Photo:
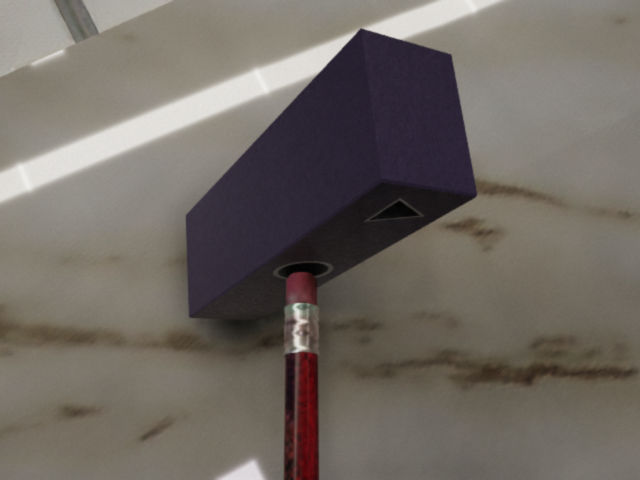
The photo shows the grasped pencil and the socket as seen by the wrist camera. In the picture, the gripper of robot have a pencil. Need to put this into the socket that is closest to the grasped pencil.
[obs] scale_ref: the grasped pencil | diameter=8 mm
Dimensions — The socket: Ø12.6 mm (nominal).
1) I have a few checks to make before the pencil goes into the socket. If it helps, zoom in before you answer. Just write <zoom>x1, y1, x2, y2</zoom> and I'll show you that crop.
<zoom>190, 200, 410, 420</zoom>
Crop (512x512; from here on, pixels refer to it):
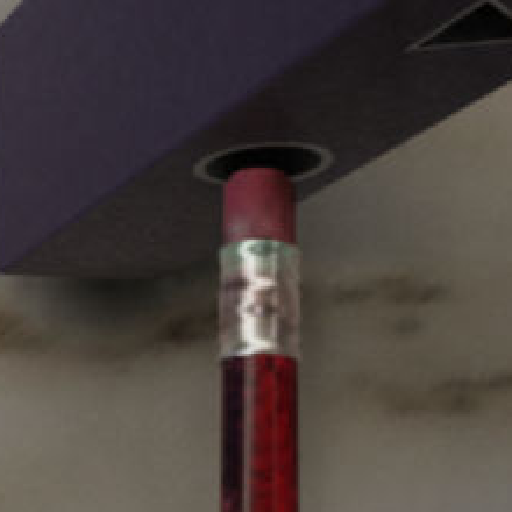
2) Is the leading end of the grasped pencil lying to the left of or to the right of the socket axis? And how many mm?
Left, 0.5 mm
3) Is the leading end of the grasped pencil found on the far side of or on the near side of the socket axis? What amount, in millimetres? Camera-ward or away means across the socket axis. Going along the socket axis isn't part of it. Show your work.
Leading end at (260, 177), socket at (263, 164)
Gap along the axis ≈ 3.8 mm
Pushed straight in, it lands at (256, 141)
Its miss has a component of 23.4 px to the near side
Scale that way ≈ 2.87 px/mm
Offset = 23.4 / 2.87 = 8.2 mm
Final answer: Near side, 8.2 mm
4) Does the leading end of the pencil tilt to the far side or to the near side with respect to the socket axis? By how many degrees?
Far side, 5 deg
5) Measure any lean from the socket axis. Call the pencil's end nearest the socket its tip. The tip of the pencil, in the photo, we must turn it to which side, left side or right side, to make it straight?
left
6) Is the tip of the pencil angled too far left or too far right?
Too far right
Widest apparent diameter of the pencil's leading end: 71 px
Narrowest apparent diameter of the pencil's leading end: 26 px
